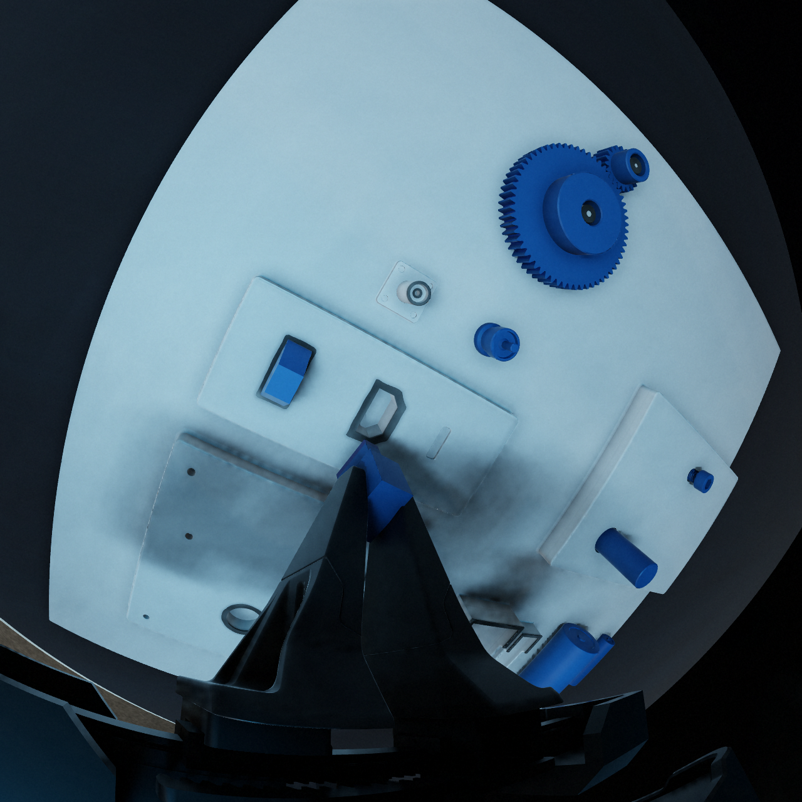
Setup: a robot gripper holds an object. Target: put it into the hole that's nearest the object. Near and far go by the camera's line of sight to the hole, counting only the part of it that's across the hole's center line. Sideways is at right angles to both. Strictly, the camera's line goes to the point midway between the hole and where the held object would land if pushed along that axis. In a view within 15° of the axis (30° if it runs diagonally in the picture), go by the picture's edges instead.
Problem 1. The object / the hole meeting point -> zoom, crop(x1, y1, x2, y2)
crop(290, 340, 490, 540)
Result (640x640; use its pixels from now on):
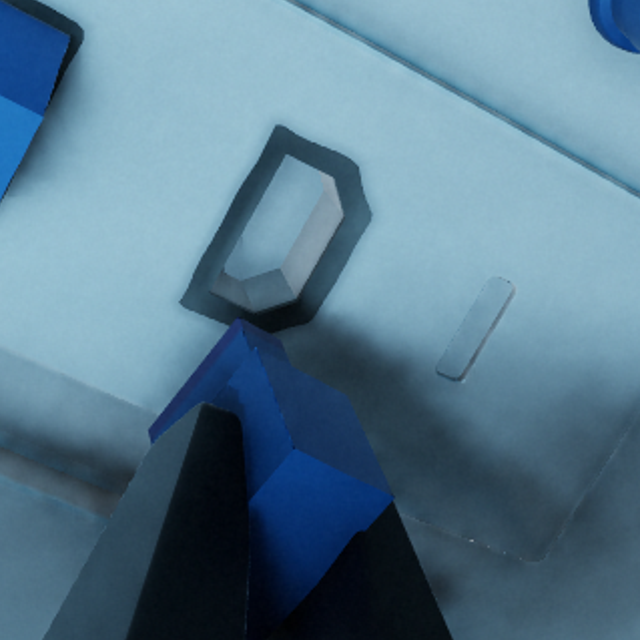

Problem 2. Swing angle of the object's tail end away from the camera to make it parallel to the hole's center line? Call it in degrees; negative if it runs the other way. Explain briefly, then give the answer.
If it were straight, the object would be seen about 26° from end-on
It's seen about 36° from end-on
Its tail end leans 36 - 26 = 10° farther from the camera, so its leading end points closer to the camera
Answer: -10

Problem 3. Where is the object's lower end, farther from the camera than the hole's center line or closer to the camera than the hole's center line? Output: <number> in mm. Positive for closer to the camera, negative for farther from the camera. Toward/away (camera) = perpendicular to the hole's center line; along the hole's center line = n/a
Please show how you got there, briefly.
Leading end at (220, 389), hole at (284, 242)
Gap along the axis ≈ 14.0 mm
Pushed straight in, it lands at (203, 338)
Its miss has a component of 55.2 px farther from the camera
Scale that way ≈ 8.03 px/mm
Offset = 55.2 / 8.03 = 6.9 mm
Answer: -6.9

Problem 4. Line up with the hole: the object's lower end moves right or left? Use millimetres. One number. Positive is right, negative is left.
13.0
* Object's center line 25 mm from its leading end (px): (270, 543)
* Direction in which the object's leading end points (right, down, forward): [-0.26, -0.43, 0.86]
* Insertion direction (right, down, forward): [-0.24, -0.29, 0.93]
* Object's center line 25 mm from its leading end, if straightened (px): (261, 508)
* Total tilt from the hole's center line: 9 deg
